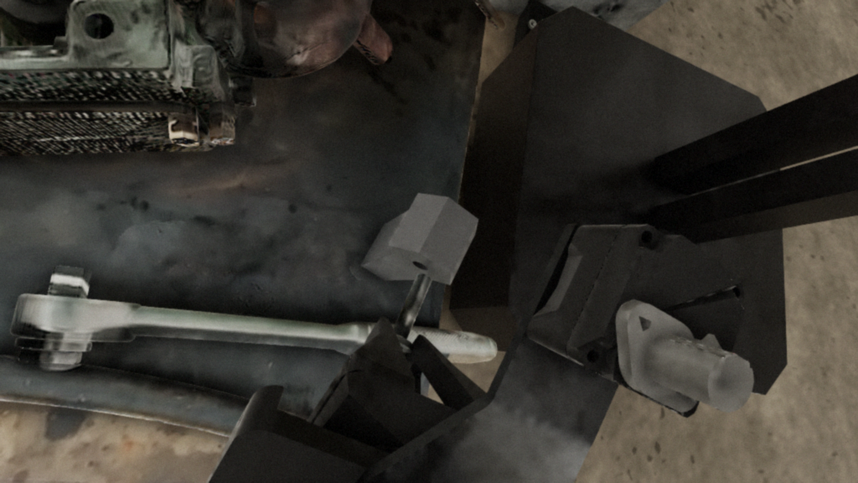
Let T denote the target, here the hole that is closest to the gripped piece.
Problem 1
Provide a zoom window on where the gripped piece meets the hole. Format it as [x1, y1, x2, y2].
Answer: [380, 250, 480, 350]
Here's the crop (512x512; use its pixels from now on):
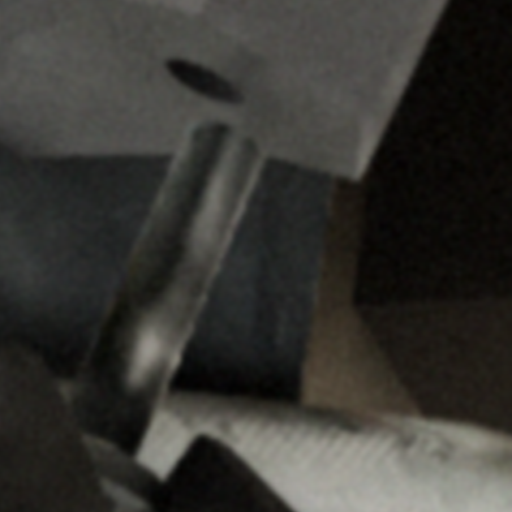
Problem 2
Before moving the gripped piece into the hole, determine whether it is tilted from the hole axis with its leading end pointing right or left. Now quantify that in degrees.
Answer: 3° left
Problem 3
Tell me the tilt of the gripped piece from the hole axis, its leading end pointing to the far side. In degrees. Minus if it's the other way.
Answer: +7
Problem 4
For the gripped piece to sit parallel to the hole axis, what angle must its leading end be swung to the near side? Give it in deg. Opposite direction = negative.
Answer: +7
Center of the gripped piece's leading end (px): [228, 138]
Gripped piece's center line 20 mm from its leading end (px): [147, 324]
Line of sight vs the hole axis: 74°
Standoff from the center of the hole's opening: 4 mm
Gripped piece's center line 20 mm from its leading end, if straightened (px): [133, 324]
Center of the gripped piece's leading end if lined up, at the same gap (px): [186, 117]
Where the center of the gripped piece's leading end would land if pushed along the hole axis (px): [247, 102]
